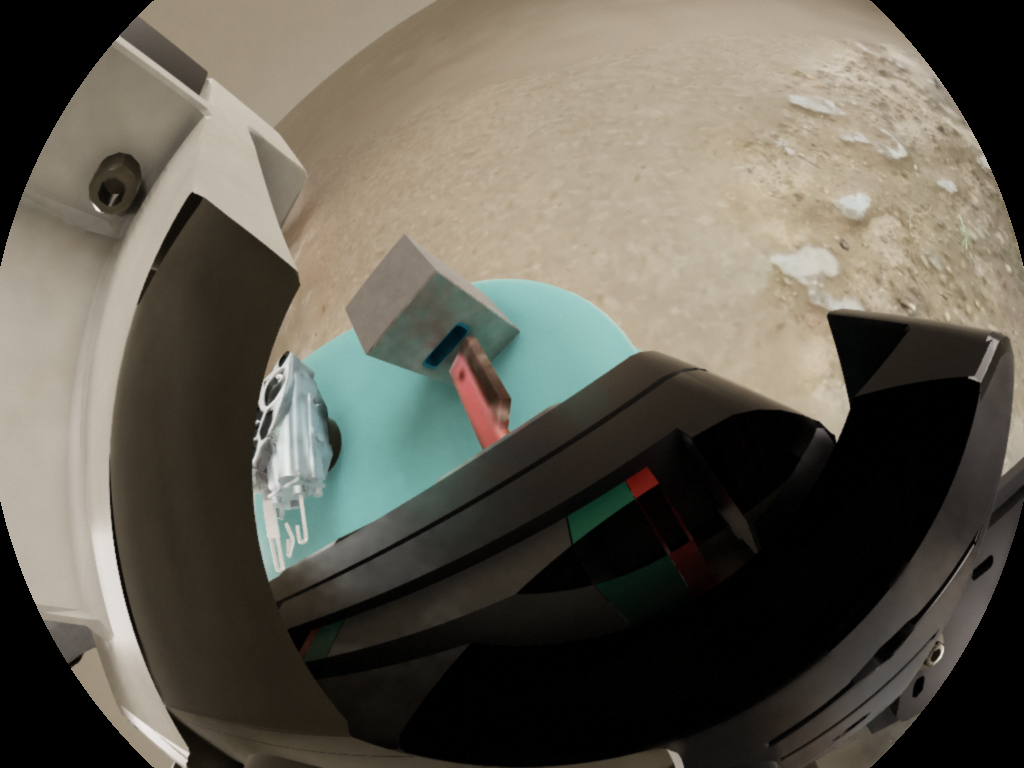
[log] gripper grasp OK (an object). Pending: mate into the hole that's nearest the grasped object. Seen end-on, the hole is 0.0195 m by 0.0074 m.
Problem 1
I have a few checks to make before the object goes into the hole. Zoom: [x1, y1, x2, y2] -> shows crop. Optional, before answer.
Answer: [390, 300, 560, 470]
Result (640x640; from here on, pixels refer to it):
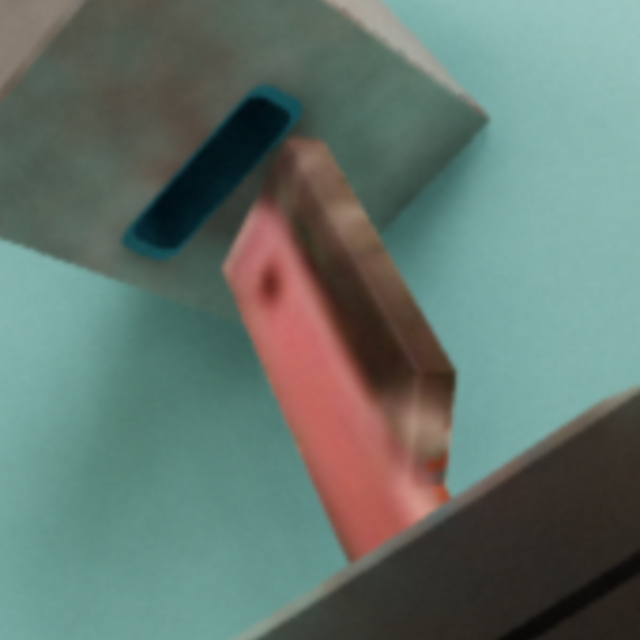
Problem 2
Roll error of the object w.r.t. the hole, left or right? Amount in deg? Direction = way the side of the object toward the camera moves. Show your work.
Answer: Across its leading end, its midline runs from (245, 199) to (292, 203)
Matched to the hole, that would run from (251, 191) to (286, 211)
So it's rolled about 22° left
Answer: left, 22 deg
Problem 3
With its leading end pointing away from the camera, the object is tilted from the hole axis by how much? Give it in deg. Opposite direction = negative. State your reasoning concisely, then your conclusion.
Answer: If it were straight, the object would be seen about 53° from end-on
It's seen about 51° from end-on
Its back end leans 53 - 51 = 2° towards the camera, so its leading end points away from the camera
Answer: 2
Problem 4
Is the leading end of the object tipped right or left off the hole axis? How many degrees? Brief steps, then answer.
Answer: Leading end at (269, 201)
30 mm back along its center line: (388, 431)
If it were straight, that would be at (428, 413)
The difference has a component of 42.8 px left
At about 11.04 px/mm, that's 42.8 / 11.04 = 3.9 mm
Its back end leans asin(3.9 / 30) = 7° that way, so its leading end points right
Answer: right, 7 deg
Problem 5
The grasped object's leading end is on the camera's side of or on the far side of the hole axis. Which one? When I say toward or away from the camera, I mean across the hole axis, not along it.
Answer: far side
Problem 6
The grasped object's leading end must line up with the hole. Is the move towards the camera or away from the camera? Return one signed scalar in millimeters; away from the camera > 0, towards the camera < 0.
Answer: -5.4
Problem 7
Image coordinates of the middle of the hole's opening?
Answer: (211, 175)
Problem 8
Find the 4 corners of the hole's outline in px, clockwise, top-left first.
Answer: (254, 91), (297, 116), (172, 253), (126, 235)
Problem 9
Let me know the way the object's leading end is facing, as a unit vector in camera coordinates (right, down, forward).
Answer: [-0.43, -0.74, 0.52]
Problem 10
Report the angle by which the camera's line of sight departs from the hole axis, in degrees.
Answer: 51 deg
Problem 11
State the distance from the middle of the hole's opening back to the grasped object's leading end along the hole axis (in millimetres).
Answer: 2.9 mm
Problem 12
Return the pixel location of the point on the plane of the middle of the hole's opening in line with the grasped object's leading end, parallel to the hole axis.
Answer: (256, 183)
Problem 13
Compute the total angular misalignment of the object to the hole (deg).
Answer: 8 deg
